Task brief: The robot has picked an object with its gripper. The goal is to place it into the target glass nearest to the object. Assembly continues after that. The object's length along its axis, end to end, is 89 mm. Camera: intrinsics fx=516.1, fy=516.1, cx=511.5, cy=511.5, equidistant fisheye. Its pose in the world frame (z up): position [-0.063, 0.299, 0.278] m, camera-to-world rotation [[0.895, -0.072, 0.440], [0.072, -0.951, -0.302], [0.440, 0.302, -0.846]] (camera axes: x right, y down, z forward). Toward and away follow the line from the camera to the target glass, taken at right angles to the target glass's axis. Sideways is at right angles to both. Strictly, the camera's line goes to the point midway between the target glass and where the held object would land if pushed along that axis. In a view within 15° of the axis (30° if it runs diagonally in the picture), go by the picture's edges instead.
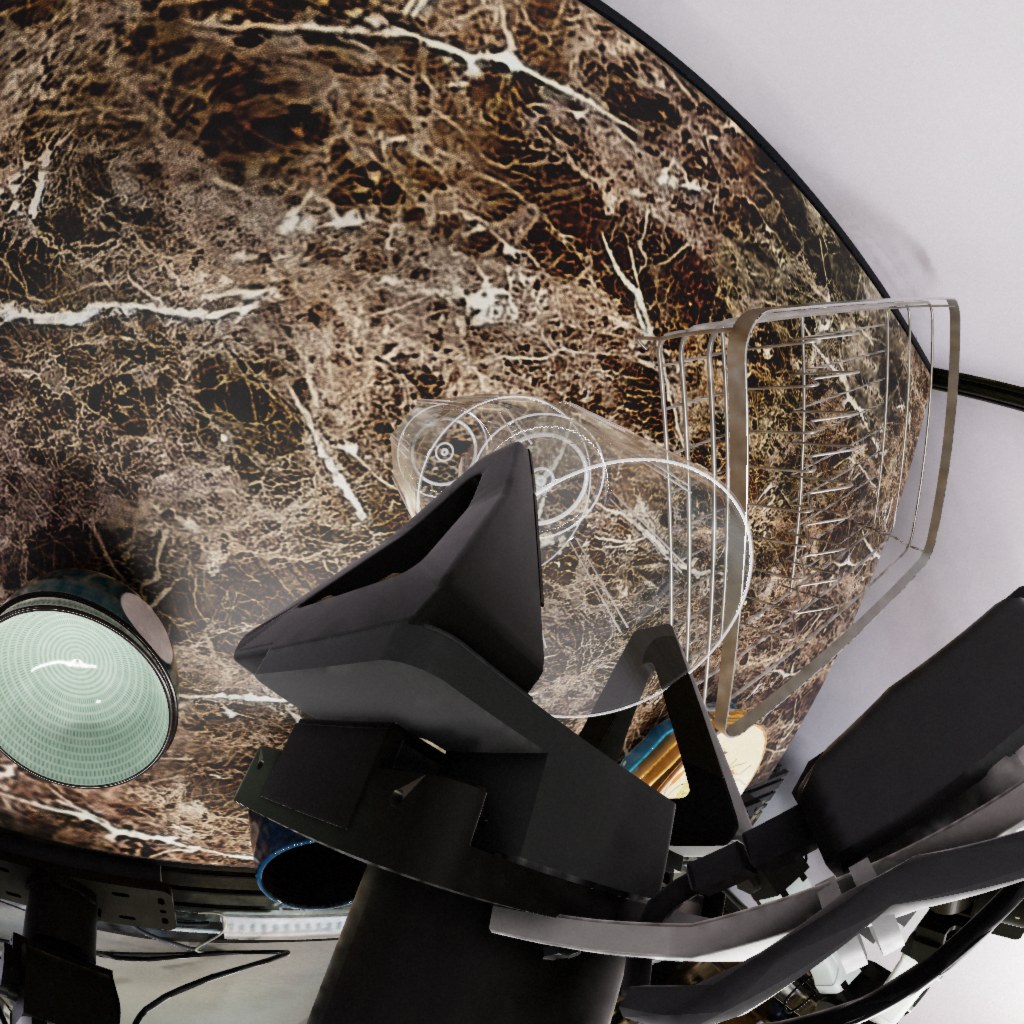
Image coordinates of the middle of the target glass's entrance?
x=510, y=492
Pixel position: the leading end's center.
x=539, y=478
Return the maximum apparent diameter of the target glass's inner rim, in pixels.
185 px
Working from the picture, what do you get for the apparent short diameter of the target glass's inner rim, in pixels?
159 px
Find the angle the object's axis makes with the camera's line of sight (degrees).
26°
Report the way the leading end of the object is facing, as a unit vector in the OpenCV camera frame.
[-0.18, -0.43, 0.88]
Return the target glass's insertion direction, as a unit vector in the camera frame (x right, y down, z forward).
[-0.44, -0.30, 0.85]
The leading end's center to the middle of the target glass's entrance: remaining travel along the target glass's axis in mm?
13.3 mm
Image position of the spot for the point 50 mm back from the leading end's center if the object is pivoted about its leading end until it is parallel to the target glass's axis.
x=613, y=517
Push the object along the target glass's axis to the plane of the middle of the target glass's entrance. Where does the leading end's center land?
x=524, y=471
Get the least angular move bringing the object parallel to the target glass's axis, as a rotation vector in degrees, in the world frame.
[-8, 15, 0]
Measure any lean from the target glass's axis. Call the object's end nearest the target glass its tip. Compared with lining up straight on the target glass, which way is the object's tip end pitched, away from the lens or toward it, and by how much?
Away from the lens, 10°
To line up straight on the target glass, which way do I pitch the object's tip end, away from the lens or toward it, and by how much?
Toward the lens, 10°
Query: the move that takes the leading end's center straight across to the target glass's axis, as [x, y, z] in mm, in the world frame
[-5.9, -9.3, 0.0]
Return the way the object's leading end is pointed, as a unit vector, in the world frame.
[0.26, 0.13, -0.96]
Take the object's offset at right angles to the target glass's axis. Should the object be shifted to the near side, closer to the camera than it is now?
Yes
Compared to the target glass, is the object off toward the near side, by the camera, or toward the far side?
Toward the far side, 0.8 mm.
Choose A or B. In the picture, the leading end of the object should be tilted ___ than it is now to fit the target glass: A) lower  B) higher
A
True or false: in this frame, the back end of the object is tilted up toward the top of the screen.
False
